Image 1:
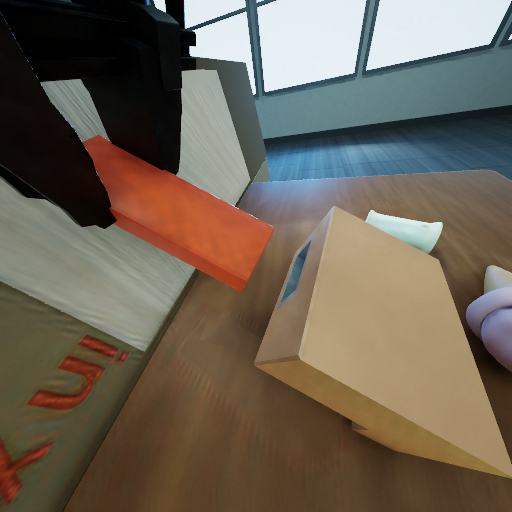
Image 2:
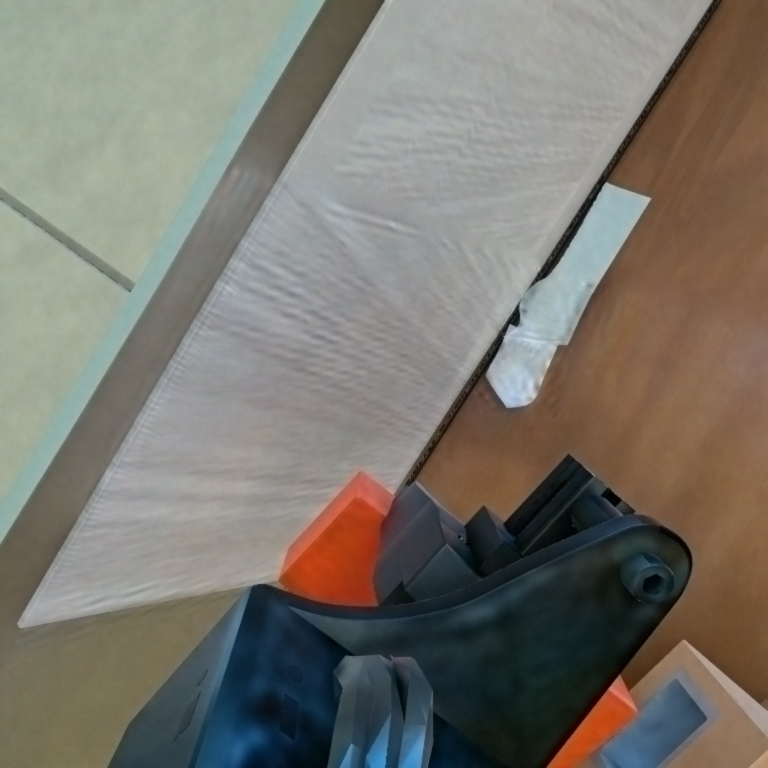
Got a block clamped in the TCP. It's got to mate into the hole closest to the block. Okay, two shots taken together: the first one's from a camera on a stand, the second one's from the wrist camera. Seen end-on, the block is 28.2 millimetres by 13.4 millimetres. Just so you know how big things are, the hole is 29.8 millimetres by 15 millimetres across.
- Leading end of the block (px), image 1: [258, 259]
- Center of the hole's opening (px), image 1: [296, 269]
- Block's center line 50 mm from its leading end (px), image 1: [154, 204]
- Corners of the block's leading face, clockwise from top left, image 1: [275, 227], [247, 282], [241, 292], [266, 243]
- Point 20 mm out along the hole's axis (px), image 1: [258, 249]
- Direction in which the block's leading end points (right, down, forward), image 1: [0.88, 0.47, -0.01]
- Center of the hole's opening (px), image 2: [650, 736]
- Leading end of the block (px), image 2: [588, 726]
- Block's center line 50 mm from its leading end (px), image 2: [441, 615]
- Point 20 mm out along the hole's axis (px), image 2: [597, 693]
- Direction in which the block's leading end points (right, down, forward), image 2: [0.76, 0.63, 0.17]
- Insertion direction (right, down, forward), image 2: [0.75, 0.64, 0.16]
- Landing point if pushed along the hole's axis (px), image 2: [635, 764]
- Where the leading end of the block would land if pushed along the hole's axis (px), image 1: [295, 279]
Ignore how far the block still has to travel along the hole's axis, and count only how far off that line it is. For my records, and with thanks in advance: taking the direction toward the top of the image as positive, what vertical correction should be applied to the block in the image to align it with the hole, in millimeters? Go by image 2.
+8 mm
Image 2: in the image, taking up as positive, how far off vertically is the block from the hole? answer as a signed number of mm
-8 mm
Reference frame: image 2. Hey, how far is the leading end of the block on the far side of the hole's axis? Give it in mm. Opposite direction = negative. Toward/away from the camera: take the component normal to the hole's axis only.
-1
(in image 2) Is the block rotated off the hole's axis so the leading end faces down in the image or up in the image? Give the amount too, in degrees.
Up, 1°
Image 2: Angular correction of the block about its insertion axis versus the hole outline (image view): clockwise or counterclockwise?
counterclockwise
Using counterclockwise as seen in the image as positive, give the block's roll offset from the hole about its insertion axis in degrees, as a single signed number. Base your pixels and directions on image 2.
-7
